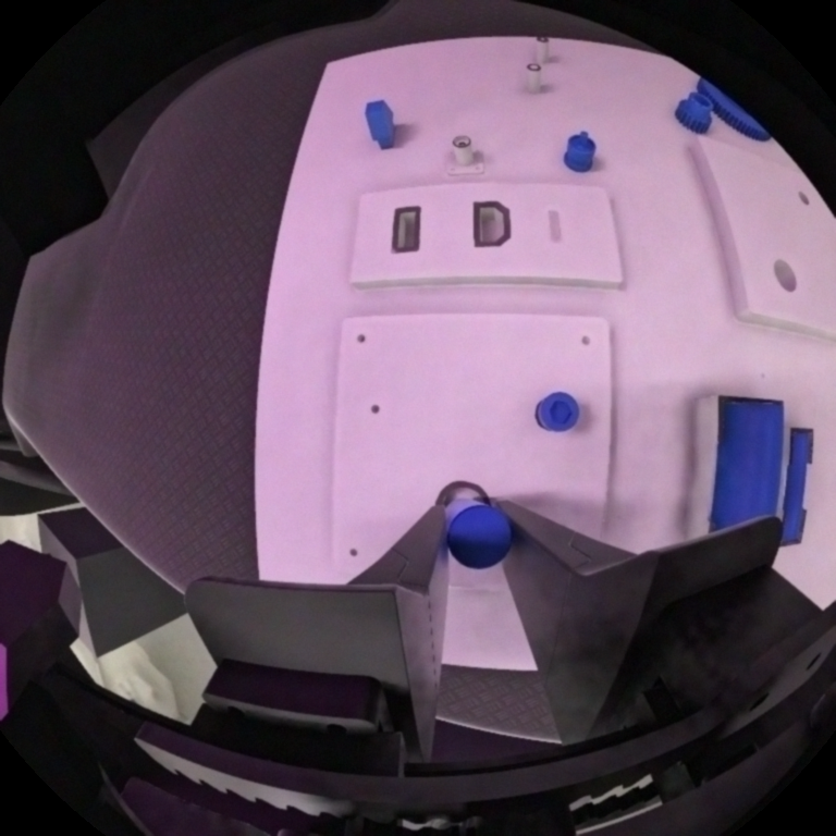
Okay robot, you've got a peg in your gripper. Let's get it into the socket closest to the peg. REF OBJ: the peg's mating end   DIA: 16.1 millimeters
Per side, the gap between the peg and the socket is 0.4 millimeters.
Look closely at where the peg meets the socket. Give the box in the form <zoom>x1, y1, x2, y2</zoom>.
<zoom>350, 470, 530, 650</zoom>
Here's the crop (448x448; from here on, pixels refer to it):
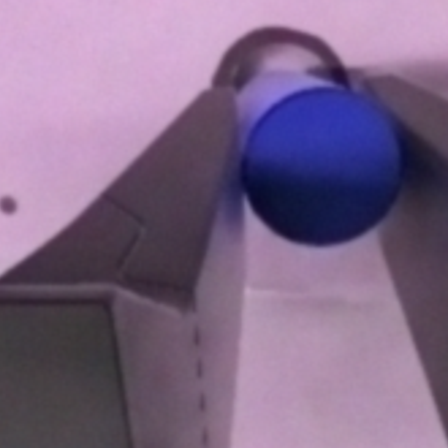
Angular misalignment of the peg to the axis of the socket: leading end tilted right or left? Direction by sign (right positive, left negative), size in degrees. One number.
-10
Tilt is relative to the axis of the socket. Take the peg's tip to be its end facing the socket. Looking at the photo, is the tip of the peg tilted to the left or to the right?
To the left.
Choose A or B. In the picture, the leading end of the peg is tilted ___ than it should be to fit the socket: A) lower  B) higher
A
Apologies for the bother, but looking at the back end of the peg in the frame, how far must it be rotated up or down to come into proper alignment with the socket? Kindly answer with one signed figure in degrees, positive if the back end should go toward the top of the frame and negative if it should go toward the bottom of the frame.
-9°
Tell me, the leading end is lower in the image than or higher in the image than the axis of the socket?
Lower
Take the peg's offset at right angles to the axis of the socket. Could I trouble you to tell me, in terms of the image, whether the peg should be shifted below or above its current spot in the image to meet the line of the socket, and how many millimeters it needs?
Above, 3 mm
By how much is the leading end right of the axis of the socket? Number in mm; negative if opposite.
1
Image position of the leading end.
(282, 121)
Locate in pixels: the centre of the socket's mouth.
(280, 97)
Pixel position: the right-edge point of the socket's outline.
(336, 98)
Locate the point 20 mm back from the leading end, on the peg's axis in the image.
(294, 136)
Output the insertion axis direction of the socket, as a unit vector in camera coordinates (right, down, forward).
[0.22, 0.03, 0.98]
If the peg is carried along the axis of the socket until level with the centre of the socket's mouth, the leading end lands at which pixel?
(284, 117)
